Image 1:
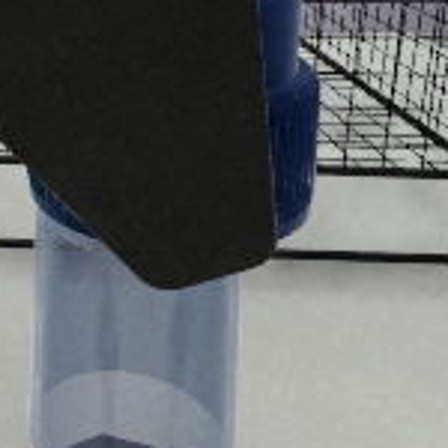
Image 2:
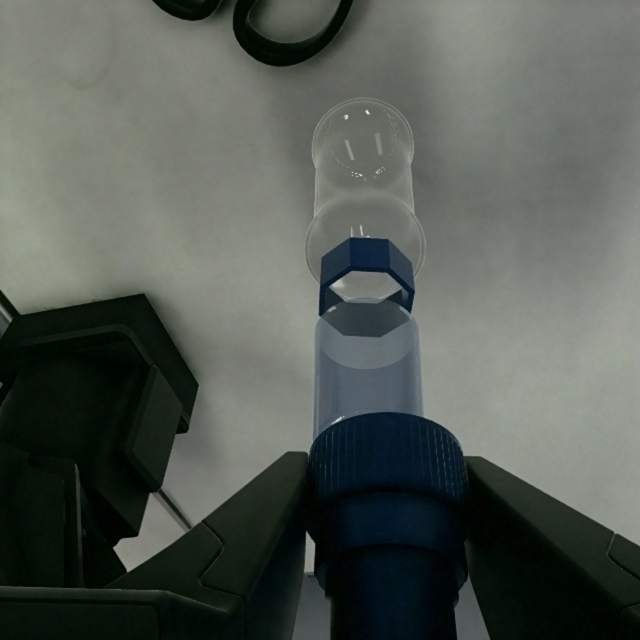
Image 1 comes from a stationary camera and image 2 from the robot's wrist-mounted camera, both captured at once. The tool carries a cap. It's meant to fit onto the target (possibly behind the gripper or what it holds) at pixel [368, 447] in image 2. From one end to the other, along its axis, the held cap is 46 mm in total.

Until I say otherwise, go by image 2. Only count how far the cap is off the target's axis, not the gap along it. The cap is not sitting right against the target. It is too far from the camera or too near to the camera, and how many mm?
Too far from the camera, by 2.6 mm.

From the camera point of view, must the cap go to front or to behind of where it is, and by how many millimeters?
To front, 2.6 mm

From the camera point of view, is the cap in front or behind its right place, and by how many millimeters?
Behind, 2.6 mm

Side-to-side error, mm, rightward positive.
2.9 mm

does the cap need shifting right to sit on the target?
no

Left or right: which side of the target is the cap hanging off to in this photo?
right
